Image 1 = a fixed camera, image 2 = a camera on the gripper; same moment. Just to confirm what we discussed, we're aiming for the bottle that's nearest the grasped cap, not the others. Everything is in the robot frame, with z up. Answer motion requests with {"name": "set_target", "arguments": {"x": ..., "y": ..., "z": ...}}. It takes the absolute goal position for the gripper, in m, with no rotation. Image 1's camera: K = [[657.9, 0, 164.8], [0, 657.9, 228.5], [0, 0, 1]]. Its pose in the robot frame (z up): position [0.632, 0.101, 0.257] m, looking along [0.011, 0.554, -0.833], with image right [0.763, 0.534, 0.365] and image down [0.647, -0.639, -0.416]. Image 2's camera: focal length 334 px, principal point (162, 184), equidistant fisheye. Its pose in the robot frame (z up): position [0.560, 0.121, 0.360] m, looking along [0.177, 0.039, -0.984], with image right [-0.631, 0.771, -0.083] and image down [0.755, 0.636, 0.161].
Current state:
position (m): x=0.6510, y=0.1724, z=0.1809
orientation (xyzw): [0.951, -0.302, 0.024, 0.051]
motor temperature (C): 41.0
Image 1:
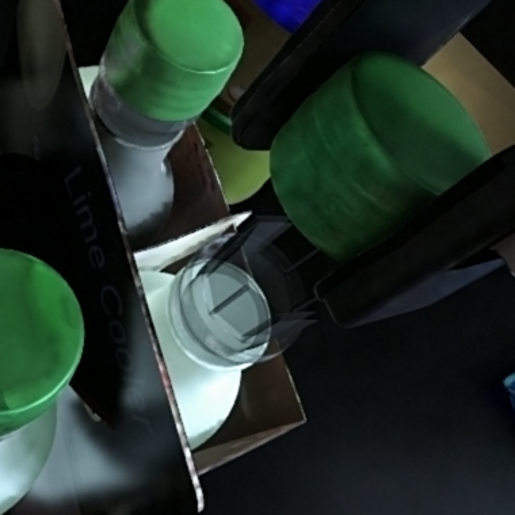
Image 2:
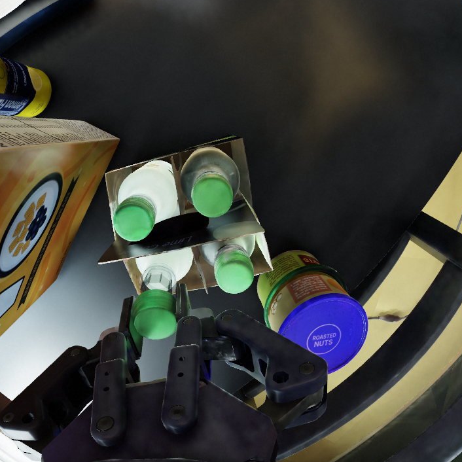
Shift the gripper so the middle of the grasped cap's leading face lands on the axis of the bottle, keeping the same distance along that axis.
{"name": "set_target", "arguments": {"x": 0.6556, "y": 0.1733, "z": 0.1809}}

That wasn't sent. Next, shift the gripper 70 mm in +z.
{"name": "set_target", "arguments": {"x": 0.6510, "y": 0.1724, "z": 0.2509}}
